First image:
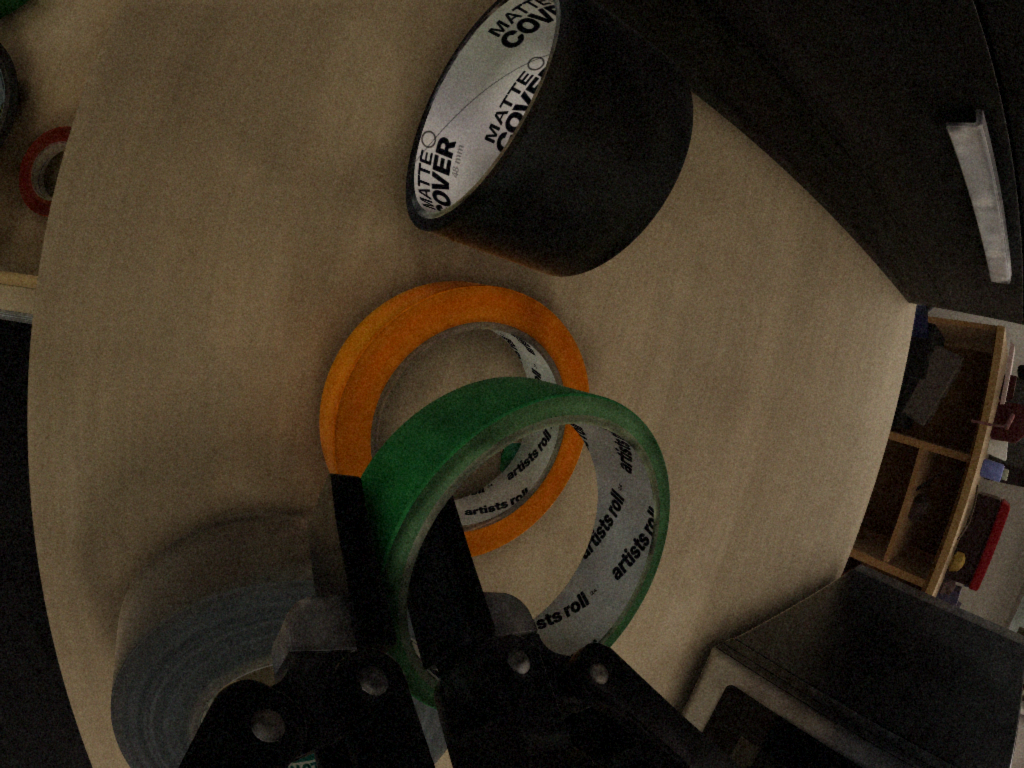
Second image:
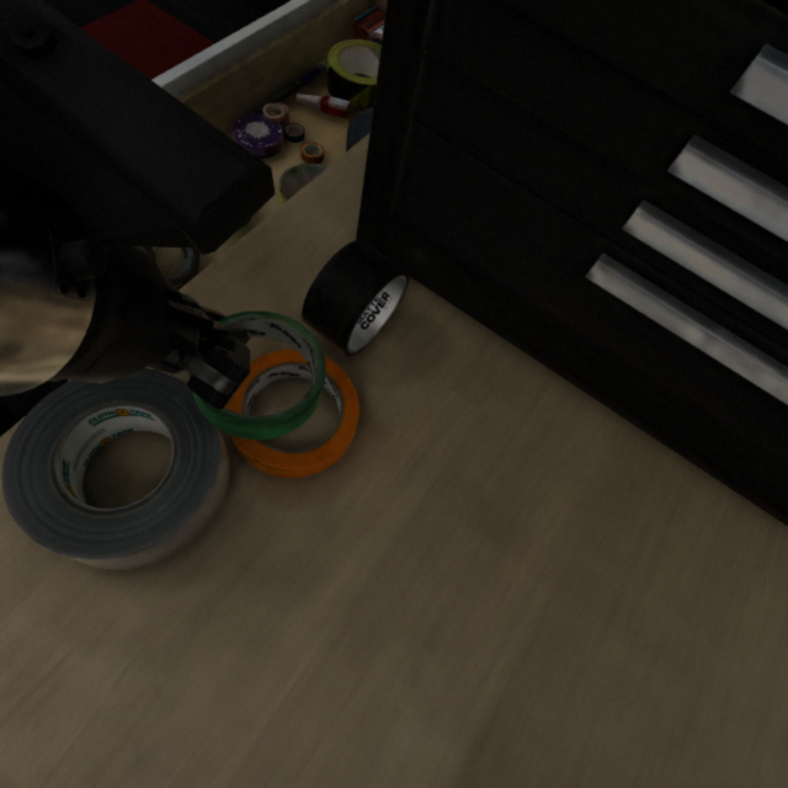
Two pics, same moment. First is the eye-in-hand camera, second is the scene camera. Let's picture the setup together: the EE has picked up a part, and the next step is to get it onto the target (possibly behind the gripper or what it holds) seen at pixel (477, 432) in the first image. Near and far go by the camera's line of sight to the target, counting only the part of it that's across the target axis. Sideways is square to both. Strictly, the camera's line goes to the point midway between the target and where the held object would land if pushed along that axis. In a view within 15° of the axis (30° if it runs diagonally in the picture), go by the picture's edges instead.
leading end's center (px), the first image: (495,535)
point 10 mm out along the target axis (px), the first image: (490,440)
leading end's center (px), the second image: (259,382)
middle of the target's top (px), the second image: (293,405)
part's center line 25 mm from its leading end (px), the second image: (258,364)
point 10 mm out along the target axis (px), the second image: (293,400)
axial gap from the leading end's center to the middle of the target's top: 48 mm
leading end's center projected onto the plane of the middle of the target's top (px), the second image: (263,408)
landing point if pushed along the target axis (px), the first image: (427,474)
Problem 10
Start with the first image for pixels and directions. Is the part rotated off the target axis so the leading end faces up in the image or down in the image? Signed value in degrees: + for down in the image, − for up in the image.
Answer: 3
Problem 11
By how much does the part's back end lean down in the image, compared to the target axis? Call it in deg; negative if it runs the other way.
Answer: -3
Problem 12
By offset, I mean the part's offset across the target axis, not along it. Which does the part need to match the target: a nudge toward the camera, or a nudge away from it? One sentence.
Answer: It needs a nudge away from the camera.
